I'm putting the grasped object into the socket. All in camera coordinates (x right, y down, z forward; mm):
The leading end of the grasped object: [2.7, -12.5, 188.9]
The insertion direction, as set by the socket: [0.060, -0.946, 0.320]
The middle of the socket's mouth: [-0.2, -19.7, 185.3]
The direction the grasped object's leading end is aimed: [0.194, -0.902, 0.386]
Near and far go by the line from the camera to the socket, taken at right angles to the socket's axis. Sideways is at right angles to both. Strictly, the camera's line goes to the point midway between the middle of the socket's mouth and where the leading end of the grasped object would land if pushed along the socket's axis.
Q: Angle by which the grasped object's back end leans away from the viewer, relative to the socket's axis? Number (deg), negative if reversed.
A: -4
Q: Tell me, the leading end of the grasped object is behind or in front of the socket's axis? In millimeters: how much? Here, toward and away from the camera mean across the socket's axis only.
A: behind, 6 mm
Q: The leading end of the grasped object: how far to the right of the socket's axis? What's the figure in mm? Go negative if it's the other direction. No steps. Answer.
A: 3
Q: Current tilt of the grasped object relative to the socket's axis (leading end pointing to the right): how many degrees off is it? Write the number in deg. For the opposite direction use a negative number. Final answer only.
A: 8
